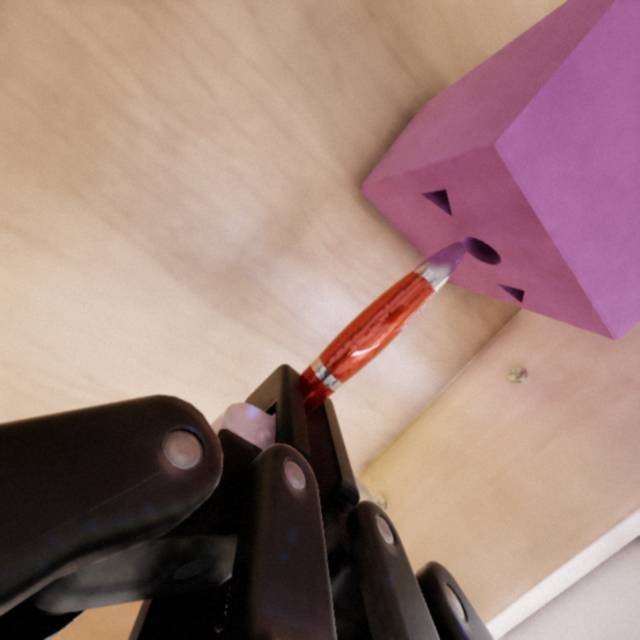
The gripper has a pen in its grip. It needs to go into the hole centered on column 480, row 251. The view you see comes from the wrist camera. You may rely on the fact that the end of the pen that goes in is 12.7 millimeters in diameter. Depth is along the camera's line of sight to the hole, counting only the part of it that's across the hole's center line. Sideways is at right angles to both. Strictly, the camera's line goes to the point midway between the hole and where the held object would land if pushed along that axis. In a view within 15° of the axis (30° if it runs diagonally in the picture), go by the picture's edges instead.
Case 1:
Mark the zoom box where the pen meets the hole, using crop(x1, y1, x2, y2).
crop(330, 140, 570, 380)
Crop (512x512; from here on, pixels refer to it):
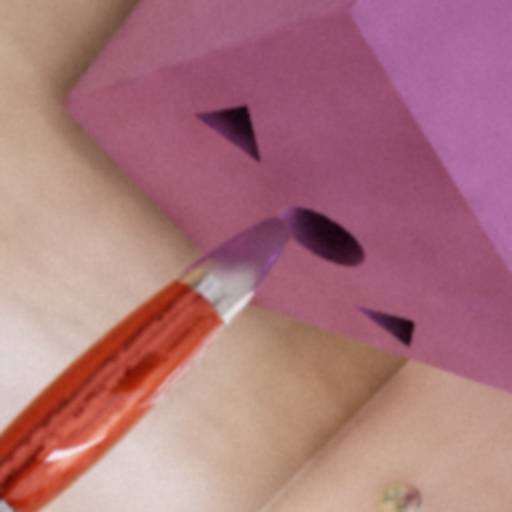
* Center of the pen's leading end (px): [281, 226]
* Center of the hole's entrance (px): [320, 237]
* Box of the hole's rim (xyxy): [279, 206, 364, 266]
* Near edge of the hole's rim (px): [335, 222]
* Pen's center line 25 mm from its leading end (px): [145, 354]
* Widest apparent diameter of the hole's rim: 97 px
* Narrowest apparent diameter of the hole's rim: 38 px
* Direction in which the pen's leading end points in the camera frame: [0.71, -0.70, -0.12]
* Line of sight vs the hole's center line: 69 degrees
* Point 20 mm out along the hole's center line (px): [225, 341]
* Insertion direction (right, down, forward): [0.63, -0.76, -0.17]
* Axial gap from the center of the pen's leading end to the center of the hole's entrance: 5.0 mm
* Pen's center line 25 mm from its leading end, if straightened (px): [156, 365]
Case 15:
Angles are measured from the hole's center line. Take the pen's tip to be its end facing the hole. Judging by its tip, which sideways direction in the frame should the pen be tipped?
Left
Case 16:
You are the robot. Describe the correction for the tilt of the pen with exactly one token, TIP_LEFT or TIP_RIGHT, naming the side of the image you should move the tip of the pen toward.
TIP_LEFT
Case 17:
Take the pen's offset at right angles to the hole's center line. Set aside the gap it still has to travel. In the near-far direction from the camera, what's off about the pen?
It's too near the camera.
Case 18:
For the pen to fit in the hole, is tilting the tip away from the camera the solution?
No
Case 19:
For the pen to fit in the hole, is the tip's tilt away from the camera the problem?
Yes
